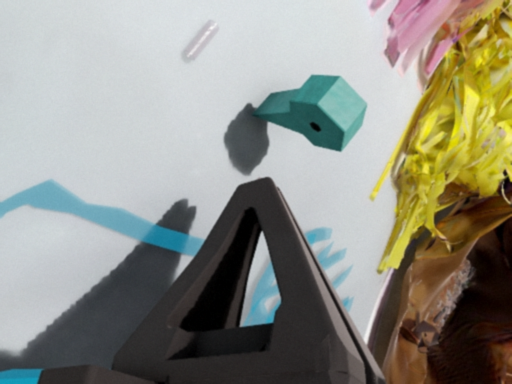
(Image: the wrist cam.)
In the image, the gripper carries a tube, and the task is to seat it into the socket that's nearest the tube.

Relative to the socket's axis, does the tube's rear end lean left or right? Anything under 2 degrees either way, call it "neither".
Left

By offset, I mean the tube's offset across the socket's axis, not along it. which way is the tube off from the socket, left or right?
left
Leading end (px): (262, 181)
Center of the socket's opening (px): (315, 127)
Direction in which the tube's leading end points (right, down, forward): [0.73, -0.68, 0.06]
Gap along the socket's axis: 33 mm
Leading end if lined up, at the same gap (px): (267, 185)
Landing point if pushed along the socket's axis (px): (311, 123)
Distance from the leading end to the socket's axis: 2 mm
